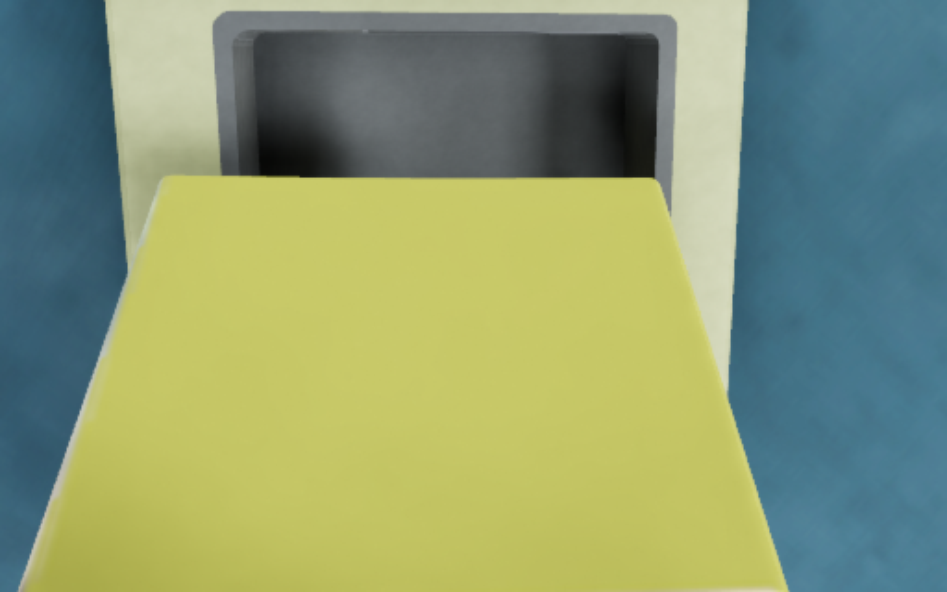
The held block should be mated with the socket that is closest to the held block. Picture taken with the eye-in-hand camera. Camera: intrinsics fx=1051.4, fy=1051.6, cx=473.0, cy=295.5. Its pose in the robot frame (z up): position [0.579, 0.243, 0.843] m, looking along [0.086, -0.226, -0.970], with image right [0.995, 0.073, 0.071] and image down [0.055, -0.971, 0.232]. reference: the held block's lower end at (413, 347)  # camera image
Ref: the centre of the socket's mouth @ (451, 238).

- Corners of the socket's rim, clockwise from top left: (231, 30), (660, 28), (646, 424), (254, 436)
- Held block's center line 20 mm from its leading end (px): (413, 440)
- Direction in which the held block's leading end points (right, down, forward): [-0.05, -0.66, 0.75]
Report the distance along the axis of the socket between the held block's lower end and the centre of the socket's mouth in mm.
Unclear from nearly end-on: roughly 7 to 27 mm. A side view would settle it.
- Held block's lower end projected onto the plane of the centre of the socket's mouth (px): (411, 318)
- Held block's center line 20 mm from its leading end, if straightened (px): (415, 385)
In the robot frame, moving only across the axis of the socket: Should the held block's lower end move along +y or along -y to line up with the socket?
+y
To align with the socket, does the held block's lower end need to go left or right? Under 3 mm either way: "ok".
Right
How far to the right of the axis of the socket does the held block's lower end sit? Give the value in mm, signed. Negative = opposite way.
-7
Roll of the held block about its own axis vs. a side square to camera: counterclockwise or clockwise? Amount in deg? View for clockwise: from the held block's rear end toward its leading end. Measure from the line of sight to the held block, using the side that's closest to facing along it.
1° counterclockwise
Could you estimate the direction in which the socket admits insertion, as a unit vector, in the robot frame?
[0.00, 0.00, -1.00]
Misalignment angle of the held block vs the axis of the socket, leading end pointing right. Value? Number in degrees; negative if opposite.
1
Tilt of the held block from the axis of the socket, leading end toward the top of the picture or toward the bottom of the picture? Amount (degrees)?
28° up
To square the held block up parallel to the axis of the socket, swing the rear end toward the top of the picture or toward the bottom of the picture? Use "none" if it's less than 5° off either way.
Up
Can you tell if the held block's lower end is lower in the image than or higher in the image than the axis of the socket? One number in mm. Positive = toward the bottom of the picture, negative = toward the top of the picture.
14
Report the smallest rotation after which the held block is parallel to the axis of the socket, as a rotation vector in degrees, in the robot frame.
[-28, -1, 0]
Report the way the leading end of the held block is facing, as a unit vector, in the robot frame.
[-0.02, 0.46, -0.89]
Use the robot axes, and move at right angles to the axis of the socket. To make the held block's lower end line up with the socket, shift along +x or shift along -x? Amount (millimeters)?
6 mm +x
